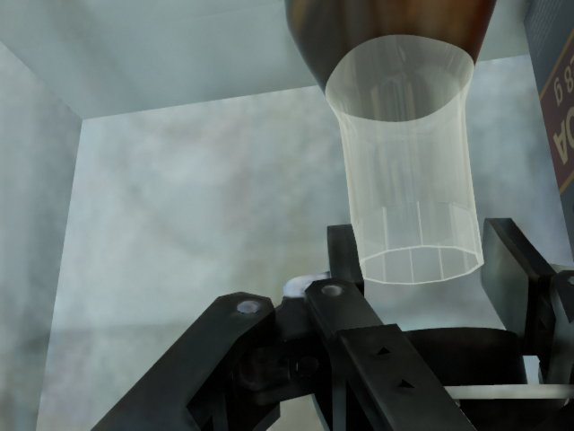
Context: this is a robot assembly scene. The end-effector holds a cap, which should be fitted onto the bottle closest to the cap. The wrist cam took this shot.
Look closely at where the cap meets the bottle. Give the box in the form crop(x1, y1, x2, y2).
crop(250, 121, 560, 431)
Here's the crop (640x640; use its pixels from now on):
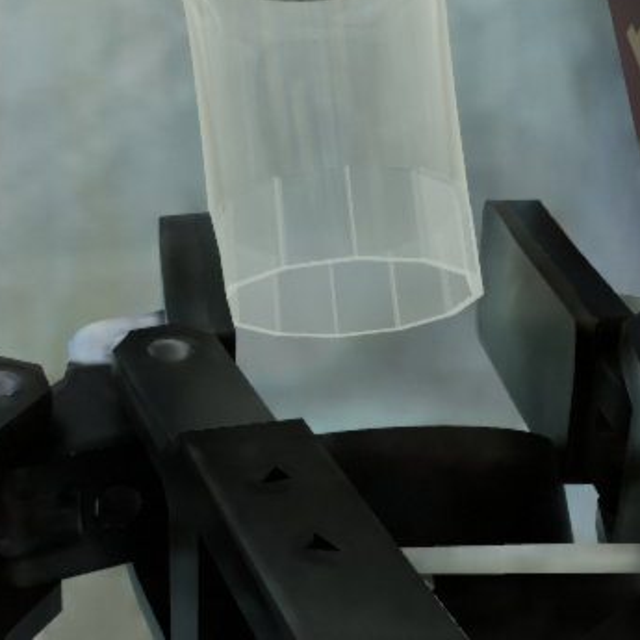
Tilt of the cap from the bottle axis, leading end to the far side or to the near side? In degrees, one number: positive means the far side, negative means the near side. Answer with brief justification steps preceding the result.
Leading end at (381, 458)
10 mm back along its center line: (391, 541)
If it were straight, that would be at (390, 541)
The difference has a component of 0.1 px to the far side
At about 0.88 px/mm, that's 0.1 / 0.88 = 0.1 mm
Its rear end leans asin(0.1 / 10) = 1° that way, so its leading end points to the near side
Answer: -1
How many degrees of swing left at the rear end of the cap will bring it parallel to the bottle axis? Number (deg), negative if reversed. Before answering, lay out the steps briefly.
Leading end at (381, 458)
10 mm back along its center line: (391, 541)
If it were straight, that would be at (390, 541)
The difference has a component of 0.8 px right
At about 8.52 px/mm, that's 0.8 / 8.52 = 0.1 mm
Its rear end leans asin(0.1 / 10) = 1° that way, so its leading end points left
Answer: 1
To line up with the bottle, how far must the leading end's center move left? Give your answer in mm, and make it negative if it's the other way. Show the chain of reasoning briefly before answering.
Leading end at (381, 458), bottle at (345, 301)
Gap along the axis ≈ 21.4 mm
Pushed straight on, it lands at (364, 293)
Its miss has a component of 19.6 px right
Scale that way ≈ 7.76 px/mm
Offset = 19.6 / 7.76 = 2.5 mm
Answer: 2.5
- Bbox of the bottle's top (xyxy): [212, 257, 483, 336]
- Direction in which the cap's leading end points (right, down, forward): [-0.02, -0.93, 0.38]
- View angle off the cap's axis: 81°
